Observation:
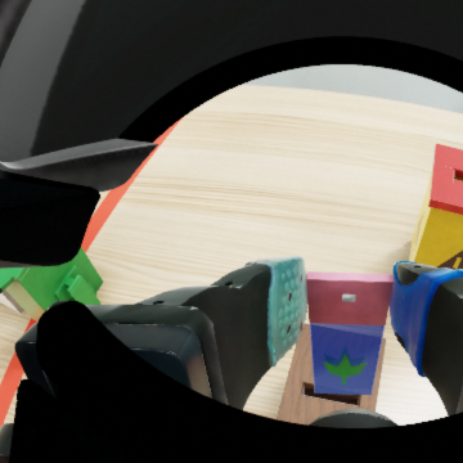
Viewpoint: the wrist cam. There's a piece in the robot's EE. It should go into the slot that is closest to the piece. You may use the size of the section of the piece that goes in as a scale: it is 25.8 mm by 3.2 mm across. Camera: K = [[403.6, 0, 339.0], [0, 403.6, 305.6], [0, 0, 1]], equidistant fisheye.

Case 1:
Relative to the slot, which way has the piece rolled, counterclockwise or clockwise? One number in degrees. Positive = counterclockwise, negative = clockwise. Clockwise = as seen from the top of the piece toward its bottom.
9
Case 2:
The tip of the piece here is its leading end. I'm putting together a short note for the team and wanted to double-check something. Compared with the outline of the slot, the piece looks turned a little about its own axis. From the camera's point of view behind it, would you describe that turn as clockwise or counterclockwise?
Counterclockwise
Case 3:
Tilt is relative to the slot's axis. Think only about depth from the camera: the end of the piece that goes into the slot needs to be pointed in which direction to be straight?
Away from the camera
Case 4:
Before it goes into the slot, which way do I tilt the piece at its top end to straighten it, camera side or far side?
Camera side
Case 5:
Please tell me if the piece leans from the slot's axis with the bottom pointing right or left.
right
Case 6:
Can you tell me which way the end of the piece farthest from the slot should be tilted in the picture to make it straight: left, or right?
Right
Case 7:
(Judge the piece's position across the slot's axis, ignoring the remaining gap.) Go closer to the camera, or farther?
Farther.
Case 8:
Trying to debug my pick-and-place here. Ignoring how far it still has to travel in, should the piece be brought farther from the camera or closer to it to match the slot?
Farther
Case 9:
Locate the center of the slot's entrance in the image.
[330, 394]
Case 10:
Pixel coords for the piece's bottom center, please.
[343, 391]
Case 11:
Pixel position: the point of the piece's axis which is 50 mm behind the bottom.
[347, 327]
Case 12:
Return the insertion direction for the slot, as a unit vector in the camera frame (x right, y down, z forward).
[-0.06, 0.54, 0.84]
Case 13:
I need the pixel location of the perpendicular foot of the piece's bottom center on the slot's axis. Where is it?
[332, 382]
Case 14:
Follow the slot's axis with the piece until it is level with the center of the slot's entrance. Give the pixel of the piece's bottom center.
[341, 402]
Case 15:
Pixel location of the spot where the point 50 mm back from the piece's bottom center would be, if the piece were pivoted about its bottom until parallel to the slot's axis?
[352, 340]
